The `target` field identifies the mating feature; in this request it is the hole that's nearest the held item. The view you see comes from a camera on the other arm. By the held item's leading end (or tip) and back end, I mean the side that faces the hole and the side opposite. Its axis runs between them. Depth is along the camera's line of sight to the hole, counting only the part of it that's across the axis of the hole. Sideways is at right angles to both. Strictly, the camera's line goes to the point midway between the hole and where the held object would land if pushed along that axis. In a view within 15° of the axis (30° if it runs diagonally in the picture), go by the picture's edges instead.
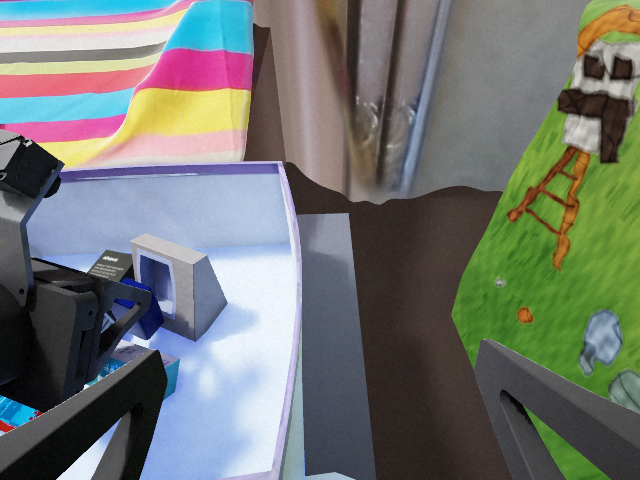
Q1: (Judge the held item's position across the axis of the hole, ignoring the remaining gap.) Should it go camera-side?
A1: Yes.
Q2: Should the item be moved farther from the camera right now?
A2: No
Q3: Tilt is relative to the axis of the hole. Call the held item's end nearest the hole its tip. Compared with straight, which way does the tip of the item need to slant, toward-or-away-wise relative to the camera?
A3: Away from the camera
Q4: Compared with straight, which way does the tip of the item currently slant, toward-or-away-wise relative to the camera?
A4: Toward the camera
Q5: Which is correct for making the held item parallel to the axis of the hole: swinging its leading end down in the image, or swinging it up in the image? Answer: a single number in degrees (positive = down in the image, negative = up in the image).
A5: 12
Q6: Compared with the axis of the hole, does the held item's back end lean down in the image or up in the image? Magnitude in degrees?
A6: Down, 12°
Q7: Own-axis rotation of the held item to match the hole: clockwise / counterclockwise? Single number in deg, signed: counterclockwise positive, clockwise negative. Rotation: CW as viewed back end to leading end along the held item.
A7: 2
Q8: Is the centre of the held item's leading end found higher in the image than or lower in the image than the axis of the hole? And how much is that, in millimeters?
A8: Lower, 5.8 mm
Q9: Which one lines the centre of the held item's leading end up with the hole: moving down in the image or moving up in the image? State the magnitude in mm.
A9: Up, 5.8 mm
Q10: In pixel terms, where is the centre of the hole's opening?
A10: (156, 285)
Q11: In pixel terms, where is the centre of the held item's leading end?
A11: (146, 299)
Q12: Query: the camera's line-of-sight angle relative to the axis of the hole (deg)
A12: 55°
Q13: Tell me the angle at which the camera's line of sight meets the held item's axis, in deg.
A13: 69°
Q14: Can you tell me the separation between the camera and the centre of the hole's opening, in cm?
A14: 33.9 cm
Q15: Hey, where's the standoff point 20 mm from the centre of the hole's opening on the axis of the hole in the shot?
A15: (138, 297)
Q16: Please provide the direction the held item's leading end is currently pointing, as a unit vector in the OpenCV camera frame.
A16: [0.36, -0.62, 0.70]
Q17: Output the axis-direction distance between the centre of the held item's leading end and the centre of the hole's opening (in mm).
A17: 9.4 mm
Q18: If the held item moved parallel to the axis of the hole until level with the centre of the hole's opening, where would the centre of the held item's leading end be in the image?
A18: (154, 294)
